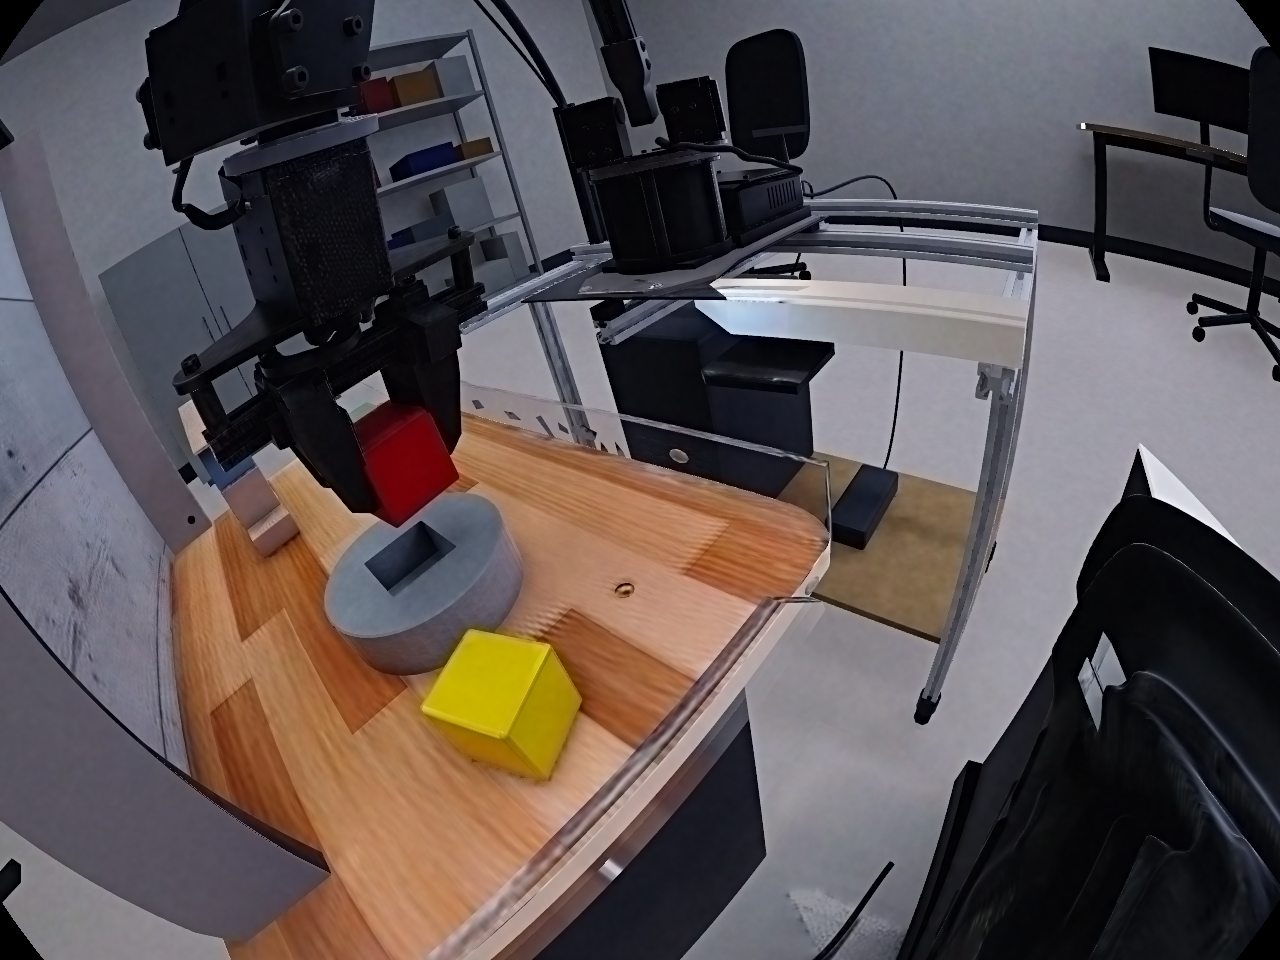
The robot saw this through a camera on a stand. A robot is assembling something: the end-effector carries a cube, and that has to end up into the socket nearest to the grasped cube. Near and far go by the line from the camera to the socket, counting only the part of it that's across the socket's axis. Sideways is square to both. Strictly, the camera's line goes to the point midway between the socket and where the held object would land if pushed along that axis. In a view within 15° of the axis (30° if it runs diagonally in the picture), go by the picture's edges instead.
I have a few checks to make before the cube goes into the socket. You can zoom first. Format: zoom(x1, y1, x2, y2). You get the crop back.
zoom(300, 340, 570, 610)
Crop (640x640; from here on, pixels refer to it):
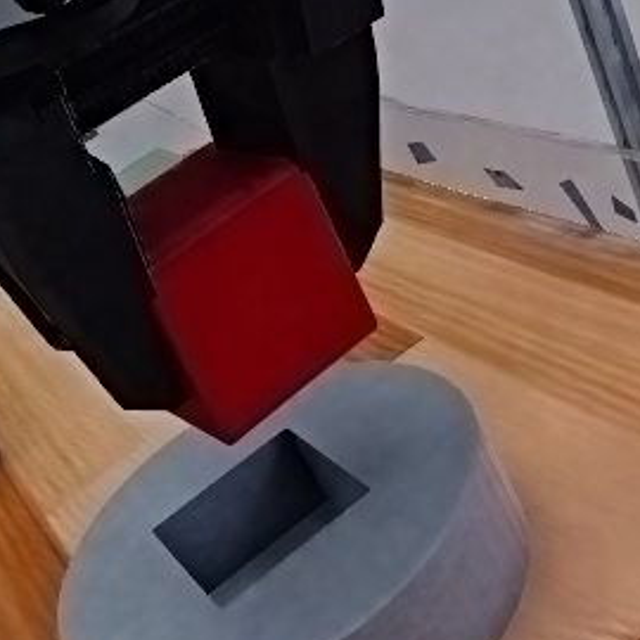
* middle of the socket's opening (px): [255, 511]
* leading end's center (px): [259, 367]
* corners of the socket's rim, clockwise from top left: [151, 530], [286, 427], [372, 489], [220, 609]
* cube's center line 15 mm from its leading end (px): [214, 282]
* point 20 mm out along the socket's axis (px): [197, 417]
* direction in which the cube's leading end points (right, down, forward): [0.23, 0.80, 0.55]
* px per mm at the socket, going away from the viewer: 3.2
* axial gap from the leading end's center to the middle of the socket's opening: 27.0 mm
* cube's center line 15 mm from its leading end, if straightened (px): [214, 283]
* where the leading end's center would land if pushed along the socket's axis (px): [337, 502]
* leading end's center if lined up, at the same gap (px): [176, 382]
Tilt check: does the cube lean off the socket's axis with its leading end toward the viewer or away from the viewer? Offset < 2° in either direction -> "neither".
neither
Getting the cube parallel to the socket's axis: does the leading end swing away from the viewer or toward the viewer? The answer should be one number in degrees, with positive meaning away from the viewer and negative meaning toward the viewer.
0.7
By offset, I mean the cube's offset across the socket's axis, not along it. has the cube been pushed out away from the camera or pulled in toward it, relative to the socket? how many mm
pulled in toward the camera, 11.0 mm
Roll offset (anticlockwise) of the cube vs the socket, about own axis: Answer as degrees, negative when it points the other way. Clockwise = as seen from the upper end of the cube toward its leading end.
6.0
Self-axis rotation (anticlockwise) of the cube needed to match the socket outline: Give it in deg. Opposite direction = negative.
-6.0
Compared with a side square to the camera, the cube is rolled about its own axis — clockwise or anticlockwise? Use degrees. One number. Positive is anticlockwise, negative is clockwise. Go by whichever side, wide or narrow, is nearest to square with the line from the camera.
18.3
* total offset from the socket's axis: 16.5 mm
